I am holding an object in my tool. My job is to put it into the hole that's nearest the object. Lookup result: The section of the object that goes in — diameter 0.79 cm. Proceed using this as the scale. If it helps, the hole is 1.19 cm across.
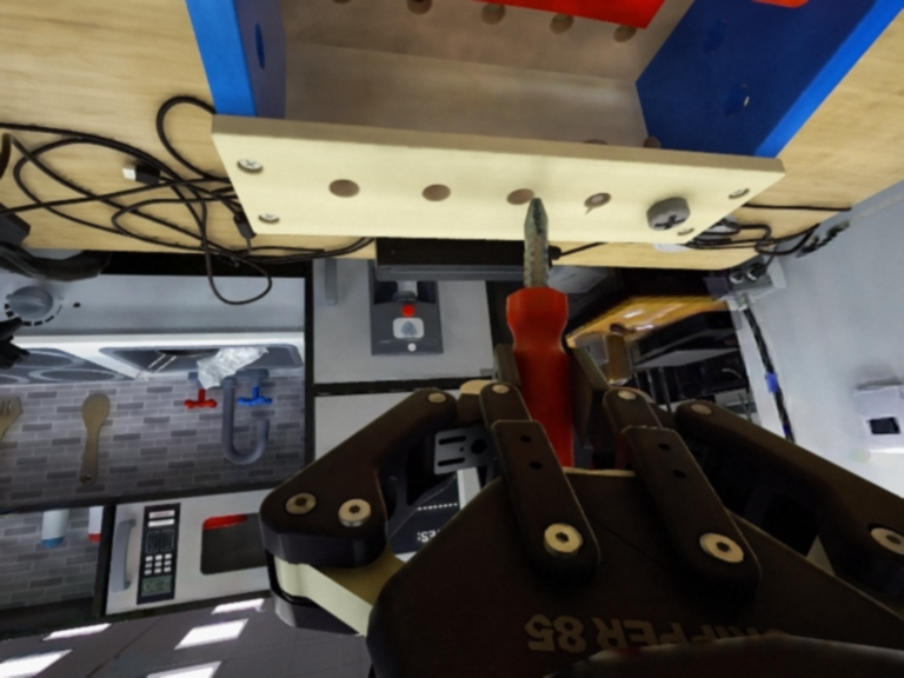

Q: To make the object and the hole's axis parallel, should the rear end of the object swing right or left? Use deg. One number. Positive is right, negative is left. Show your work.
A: Leading end at (535, 199)
50 mm back along its center line: (536, 296)
If it were straight, that would be at (551, 301)
The difference has a component of 14.3 px left
At about 2.42 px/mm, that's 14.3 / 2.42 = 5.9 mm
Its rear end leans asin(5.9 / 50) = 7° that way, so its leading end points right
Final answer: 7
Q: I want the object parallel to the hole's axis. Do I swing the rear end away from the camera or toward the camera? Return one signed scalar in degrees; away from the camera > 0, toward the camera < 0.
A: 9
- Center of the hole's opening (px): (520, 197)
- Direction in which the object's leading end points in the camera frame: [0.07, -0.93, 0.37]
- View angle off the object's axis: 50 degrees
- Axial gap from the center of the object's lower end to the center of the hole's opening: 4.1 mm
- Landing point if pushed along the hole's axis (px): (534, 192)
